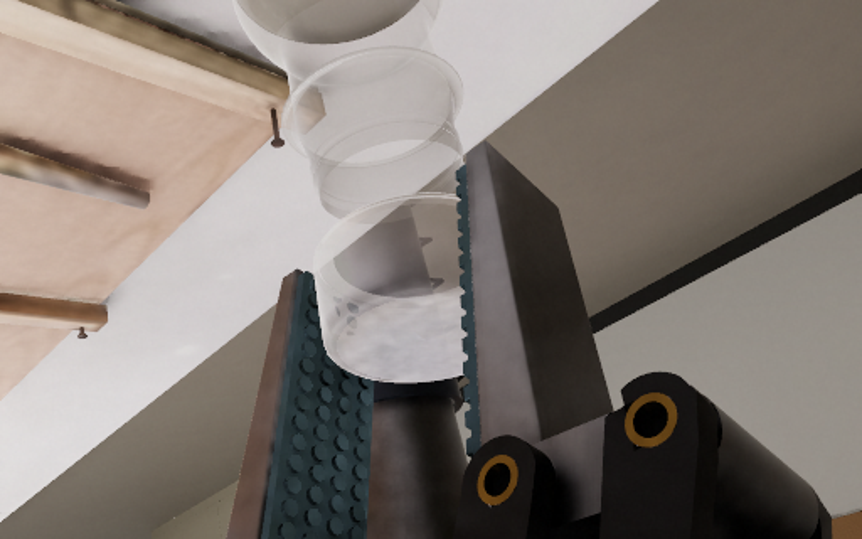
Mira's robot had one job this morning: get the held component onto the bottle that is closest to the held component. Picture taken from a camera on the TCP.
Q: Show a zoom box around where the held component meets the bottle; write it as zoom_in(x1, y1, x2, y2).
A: zoom_in(180, 0, 540, 360)
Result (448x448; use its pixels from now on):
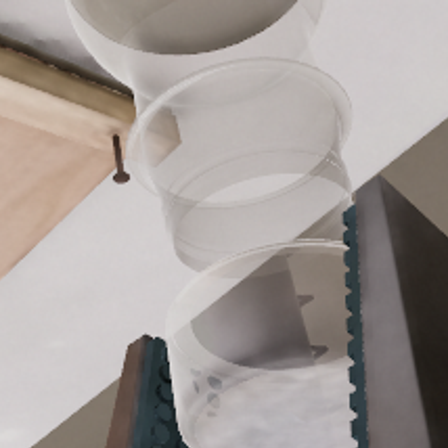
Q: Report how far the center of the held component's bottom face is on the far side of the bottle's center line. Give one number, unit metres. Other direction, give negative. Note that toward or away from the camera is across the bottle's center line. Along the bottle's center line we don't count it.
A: -0.0003
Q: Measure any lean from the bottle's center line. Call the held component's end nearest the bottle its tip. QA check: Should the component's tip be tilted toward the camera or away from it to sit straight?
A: The tip should be tilted 8° toward the camera.
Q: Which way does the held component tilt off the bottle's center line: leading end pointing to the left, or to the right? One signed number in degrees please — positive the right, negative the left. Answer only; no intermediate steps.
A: 6
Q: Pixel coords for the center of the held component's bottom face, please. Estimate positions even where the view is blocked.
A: (293, 316)
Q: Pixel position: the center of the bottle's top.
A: (261, 215)
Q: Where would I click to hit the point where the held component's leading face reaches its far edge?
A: (308, 379)
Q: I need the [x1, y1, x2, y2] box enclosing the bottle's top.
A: [167, 155, 352, 266]
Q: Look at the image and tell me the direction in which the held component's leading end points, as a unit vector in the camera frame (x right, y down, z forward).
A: [-0.12, -0.83, 0.54]
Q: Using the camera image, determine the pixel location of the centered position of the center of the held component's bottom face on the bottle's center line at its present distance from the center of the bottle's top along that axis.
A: (288, 318)
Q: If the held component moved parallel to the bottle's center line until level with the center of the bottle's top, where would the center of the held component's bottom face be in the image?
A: (266, 213)
